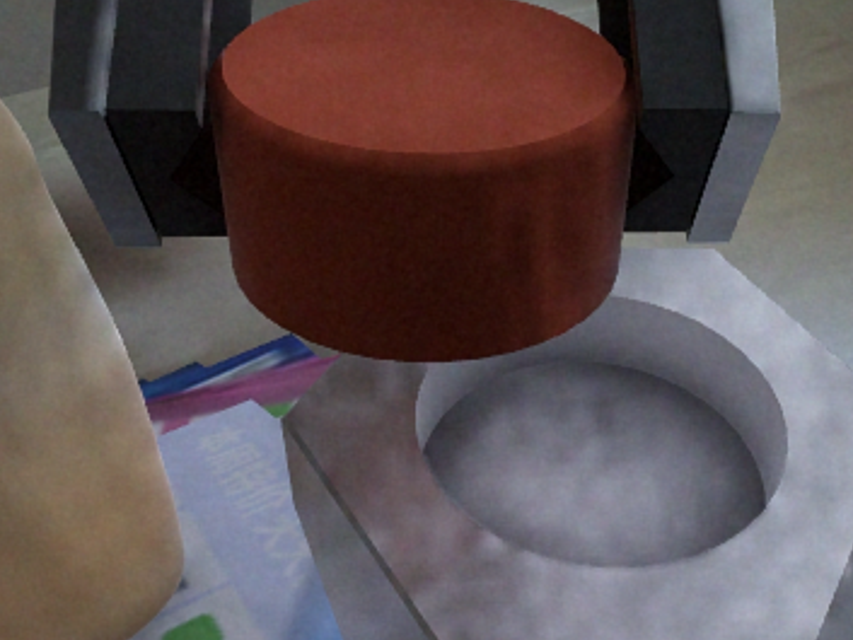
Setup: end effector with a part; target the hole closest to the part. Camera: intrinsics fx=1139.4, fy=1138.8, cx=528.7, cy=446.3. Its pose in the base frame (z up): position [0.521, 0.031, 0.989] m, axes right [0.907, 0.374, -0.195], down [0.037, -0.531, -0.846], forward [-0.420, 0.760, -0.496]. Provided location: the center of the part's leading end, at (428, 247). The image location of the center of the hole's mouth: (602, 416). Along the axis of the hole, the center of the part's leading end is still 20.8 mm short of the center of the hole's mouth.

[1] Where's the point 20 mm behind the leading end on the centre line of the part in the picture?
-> (426, 60)
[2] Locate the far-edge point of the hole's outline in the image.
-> (602, 294)
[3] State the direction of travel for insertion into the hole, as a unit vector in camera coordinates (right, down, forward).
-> [-0.06, 0.67, 0.74]
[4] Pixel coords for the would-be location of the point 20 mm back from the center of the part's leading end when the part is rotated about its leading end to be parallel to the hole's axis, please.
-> (426, 72)
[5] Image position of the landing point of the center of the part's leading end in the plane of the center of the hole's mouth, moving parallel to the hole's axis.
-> (429, 387)
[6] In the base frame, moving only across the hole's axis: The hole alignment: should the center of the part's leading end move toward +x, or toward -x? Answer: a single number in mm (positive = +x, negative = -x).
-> 19
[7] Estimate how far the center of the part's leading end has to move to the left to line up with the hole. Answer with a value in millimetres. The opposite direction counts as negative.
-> -20
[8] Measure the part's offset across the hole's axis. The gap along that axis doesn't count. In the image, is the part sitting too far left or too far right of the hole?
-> Left
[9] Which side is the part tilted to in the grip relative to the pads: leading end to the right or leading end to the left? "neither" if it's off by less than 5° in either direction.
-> neither
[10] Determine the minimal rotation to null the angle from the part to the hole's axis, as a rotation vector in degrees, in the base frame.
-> [6, 3, -2]
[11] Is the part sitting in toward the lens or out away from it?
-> out
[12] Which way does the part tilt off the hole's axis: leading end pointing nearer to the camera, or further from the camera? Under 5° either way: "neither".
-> Nearer
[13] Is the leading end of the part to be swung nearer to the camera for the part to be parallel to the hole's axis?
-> No
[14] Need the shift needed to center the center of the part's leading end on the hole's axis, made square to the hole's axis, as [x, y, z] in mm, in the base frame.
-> [19.1, 4.5, -6.1]
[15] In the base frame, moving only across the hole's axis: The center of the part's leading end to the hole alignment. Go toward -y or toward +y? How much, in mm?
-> +y, 5 mm
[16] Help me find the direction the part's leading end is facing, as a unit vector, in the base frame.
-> [-0.29, 0.08, -0.95]
